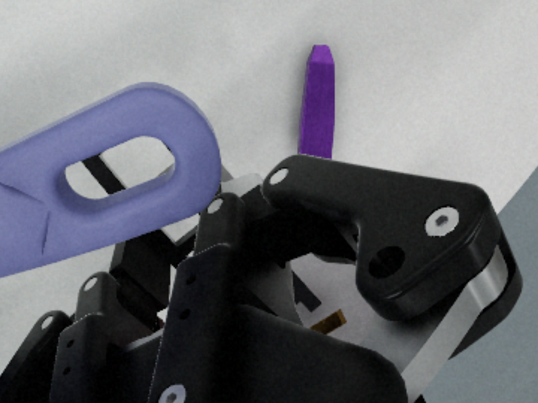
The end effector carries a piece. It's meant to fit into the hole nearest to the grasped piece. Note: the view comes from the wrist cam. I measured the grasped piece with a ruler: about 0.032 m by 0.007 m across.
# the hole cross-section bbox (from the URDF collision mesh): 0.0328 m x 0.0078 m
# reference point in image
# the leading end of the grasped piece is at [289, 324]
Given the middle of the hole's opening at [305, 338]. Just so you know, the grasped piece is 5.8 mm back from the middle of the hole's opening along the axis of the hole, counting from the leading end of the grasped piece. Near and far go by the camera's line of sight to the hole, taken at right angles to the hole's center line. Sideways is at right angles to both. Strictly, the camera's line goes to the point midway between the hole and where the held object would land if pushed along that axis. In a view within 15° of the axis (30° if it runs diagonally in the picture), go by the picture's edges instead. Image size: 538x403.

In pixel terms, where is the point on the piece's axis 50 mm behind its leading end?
[216, 248]
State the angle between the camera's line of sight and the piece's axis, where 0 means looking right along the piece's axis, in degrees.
52.2°
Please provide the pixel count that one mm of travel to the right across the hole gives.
2.4
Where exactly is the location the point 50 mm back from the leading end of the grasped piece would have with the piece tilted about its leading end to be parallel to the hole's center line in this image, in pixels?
[216, 255]
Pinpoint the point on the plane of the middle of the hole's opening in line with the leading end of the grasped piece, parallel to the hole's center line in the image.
[296, 331]
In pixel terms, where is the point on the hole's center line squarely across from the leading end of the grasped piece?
[298, 332]
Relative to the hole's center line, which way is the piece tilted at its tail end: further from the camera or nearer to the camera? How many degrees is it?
Further, 5.3°
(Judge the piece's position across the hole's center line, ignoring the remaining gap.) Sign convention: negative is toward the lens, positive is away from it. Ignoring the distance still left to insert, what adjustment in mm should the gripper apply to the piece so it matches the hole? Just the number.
-6.9
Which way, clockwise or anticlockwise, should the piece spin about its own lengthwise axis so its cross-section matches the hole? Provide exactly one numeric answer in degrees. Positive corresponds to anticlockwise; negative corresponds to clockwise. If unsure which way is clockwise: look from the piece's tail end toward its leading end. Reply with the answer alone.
-15.2
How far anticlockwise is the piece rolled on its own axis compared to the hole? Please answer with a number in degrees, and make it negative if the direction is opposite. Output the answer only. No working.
15.2
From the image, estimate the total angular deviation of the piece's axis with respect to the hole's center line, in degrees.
5.7°
